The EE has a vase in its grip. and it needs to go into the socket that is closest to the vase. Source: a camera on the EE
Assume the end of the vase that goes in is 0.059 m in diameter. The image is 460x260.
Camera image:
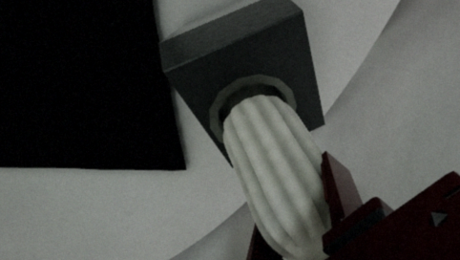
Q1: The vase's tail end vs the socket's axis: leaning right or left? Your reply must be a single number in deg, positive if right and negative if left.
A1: 2
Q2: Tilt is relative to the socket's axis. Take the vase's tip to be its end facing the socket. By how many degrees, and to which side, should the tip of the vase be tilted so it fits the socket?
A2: 2° to the right
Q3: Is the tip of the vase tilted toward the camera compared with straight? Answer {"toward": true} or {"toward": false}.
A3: {"toward": true}
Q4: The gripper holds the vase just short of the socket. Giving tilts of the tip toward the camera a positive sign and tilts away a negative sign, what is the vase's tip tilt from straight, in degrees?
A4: +9°
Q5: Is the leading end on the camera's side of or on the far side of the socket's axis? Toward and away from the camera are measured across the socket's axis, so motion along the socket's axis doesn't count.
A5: camera's side
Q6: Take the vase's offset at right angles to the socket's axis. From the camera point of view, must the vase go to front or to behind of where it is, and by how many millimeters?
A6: To behind, 4.6 mm
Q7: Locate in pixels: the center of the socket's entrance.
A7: [255, 116]
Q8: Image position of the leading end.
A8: [254, 117]
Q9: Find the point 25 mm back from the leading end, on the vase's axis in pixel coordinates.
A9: [266, 140]
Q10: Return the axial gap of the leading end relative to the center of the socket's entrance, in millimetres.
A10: 6.9 mm
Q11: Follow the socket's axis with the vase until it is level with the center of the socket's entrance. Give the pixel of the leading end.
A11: [251, 112]
